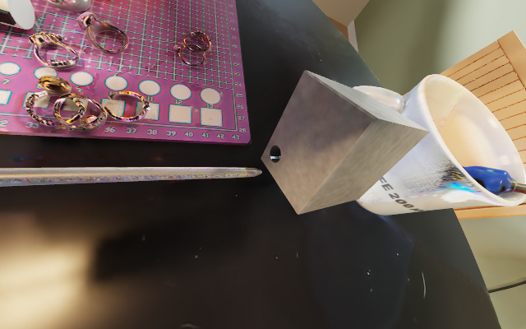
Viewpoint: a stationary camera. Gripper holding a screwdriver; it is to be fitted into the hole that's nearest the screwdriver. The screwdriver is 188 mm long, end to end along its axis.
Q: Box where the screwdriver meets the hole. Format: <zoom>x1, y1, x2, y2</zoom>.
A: <zoom>190, 110, 320, 240</zoom>
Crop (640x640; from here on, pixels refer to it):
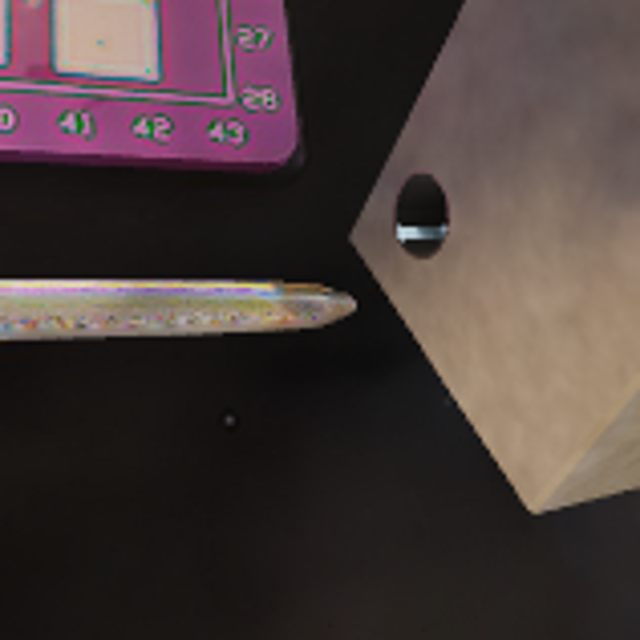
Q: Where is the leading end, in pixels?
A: [355, 305]
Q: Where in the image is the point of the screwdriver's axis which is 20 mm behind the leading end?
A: [120, 304]
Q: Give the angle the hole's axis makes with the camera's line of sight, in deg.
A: 51 degrees
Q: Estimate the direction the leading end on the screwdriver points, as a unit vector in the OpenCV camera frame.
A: [0.90, 0.02, 0.44]
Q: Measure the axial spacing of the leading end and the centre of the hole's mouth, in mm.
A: 6.7 mm
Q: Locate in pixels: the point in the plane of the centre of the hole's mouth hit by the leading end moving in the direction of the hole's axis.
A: [416, 301]
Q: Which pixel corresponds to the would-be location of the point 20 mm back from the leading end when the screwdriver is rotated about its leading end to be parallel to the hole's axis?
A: [133, 319]
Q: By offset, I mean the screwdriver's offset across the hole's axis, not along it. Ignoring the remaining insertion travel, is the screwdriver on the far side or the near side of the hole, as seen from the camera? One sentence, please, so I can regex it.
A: It is on the far side.
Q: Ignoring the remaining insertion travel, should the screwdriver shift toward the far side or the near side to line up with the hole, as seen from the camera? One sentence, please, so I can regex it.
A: It should shift toward the near side.
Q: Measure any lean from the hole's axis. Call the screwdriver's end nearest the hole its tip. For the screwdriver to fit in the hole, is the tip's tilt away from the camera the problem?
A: No
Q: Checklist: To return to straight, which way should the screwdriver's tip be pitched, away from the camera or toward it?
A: The tip should be pitched 9° away from the camera.
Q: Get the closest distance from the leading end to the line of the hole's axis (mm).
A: 7.9 mm
